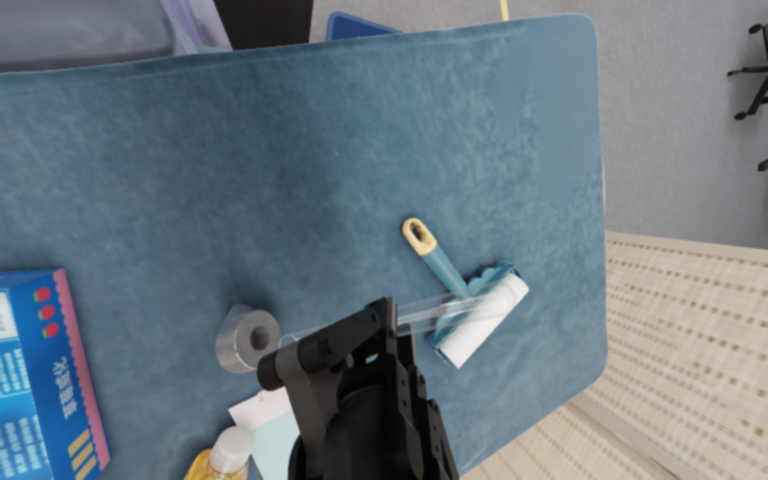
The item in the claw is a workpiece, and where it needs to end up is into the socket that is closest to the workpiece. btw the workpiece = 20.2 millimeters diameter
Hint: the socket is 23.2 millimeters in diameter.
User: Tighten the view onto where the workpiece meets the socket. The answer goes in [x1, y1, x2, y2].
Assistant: [190, 300, 300, 410]
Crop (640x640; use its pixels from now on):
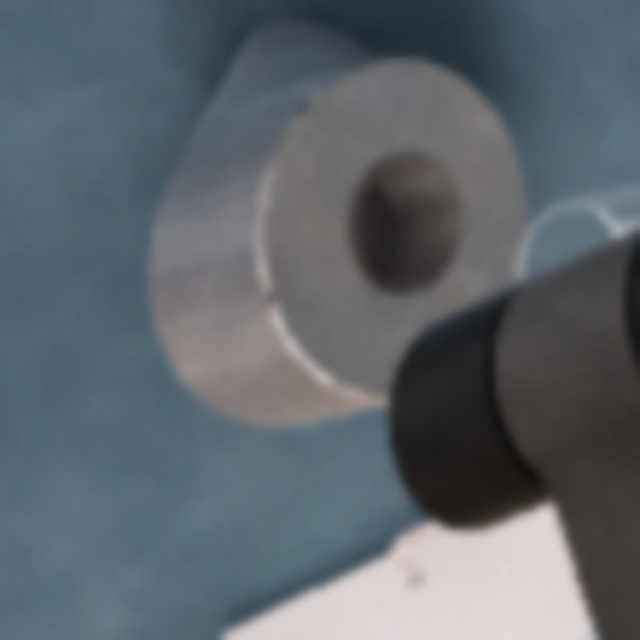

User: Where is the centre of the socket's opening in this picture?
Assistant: (408, 220)

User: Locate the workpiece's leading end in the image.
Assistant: (570, 267)

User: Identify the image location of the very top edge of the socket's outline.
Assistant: (400, 150)

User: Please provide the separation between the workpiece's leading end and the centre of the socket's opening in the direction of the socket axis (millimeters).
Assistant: 33 mm

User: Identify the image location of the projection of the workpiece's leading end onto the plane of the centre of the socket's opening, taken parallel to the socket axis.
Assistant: (414, 306)

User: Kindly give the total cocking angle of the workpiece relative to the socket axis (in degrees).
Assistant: 10°
